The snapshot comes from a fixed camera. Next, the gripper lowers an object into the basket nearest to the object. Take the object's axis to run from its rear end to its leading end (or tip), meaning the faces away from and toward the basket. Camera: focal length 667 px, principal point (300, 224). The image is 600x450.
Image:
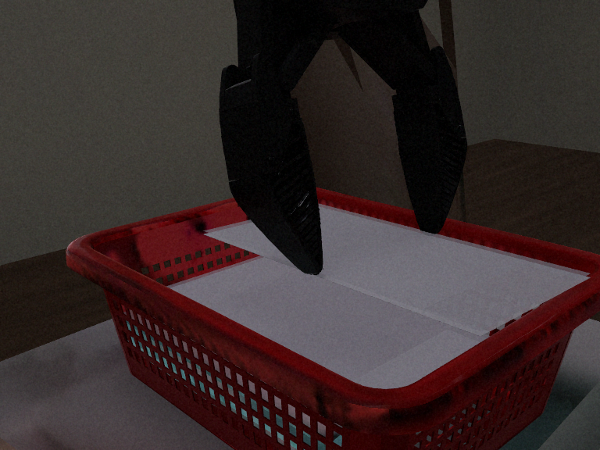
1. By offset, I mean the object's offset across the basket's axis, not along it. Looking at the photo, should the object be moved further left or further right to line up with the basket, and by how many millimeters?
Further left, 27 mm
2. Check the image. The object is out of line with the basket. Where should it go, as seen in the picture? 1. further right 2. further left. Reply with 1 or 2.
2
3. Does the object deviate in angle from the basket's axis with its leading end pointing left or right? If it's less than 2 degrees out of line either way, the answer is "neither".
neither
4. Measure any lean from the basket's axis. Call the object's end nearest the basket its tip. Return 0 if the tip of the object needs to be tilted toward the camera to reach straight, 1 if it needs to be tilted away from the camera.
1
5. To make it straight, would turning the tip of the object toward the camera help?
No
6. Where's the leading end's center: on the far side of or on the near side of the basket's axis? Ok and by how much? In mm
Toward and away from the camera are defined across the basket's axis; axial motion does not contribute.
11 mm to the near side
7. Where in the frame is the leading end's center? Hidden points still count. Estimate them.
(377, 254)
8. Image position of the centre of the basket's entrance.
(323, 254)
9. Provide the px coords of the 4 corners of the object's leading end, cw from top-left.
(203, 234), (318, 206), (590, 277), (480, 336)
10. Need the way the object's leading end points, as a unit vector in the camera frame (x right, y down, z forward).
[0.00, 0.96, 0.28]
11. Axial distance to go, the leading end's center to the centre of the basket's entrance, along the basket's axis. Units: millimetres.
4 mm
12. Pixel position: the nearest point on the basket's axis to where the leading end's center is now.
(323, 246)
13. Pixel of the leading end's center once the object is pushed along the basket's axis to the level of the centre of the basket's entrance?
(377, 262)
